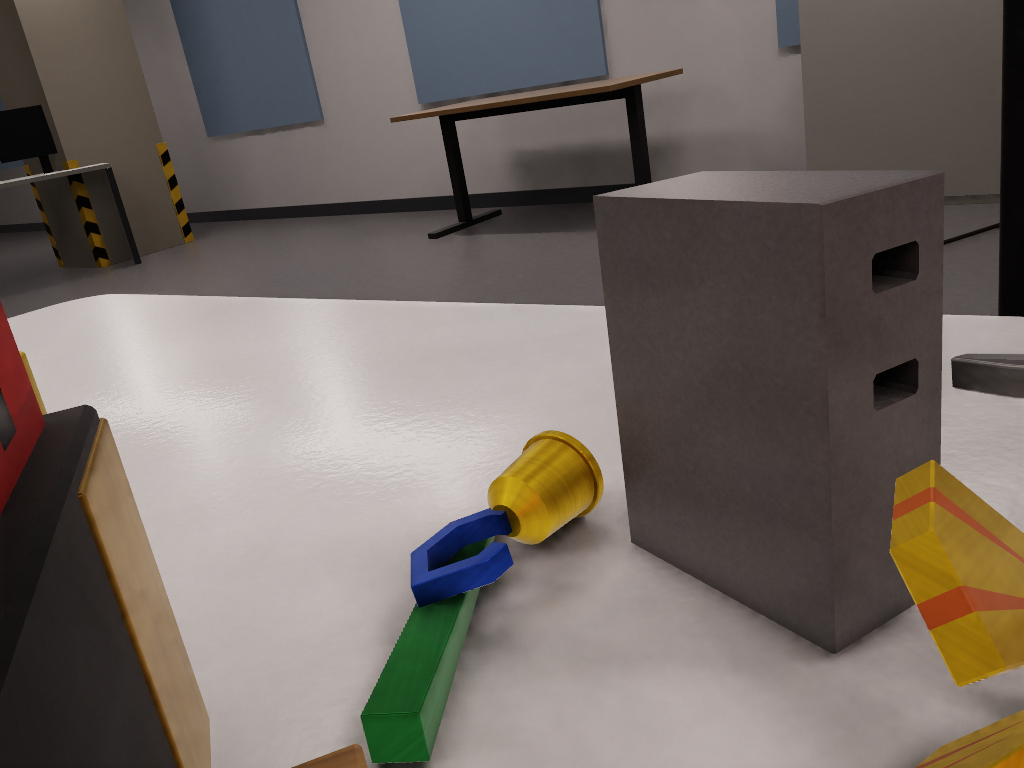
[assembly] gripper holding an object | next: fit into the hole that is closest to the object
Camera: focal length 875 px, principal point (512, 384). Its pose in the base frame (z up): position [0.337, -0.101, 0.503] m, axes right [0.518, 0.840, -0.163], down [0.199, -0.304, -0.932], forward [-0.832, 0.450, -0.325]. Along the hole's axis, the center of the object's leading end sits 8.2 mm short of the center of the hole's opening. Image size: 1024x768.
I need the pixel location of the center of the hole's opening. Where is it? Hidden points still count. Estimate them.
(896, 384)
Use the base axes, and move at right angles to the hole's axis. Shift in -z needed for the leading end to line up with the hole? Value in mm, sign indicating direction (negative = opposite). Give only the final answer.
2.9
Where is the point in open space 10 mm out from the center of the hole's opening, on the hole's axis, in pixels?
(954, 397)
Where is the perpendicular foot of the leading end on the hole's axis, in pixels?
(943, 395)
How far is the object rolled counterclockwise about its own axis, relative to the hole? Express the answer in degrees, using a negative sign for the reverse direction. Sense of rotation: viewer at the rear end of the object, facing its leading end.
-6
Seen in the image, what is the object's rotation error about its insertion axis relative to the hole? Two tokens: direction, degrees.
clockwise 6
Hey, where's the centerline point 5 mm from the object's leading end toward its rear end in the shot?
(987, 372)
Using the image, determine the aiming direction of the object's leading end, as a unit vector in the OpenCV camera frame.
[-0.44, -0.07, 0.89]
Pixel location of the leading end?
(957, 370)
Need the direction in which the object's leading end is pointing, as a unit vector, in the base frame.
[-0.99, 0.05, -0.15]
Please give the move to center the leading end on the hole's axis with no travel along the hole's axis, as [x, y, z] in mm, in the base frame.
[0.0, -3.4, -2.9]
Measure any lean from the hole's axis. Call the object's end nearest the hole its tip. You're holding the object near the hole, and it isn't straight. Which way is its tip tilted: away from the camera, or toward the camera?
away
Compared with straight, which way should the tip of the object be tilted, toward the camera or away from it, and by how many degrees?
Toward the camera, 6°
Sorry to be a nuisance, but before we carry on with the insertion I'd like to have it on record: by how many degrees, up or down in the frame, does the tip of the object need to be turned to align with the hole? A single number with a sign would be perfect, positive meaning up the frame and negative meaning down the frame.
+6°
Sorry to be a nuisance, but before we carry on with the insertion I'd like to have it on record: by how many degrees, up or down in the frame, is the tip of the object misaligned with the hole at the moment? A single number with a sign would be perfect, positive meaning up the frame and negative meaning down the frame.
-6°
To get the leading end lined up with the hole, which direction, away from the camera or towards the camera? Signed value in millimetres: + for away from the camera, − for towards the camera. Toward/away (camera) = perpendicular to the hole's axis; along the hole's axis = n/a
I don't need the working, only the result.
-1.9
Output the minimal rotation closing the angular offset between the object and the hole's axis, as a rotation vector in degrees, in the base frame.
[0, 9, 3]
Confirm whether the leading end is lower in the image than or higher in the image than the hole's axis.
higher
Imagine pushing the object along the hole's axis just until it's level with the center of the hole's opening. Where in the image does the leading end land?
(909, 361)
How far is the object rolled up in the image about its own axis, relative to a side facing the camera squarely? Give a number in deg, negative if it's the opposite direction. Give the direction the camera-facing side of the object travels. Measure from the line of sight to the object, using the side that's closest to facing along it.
-12
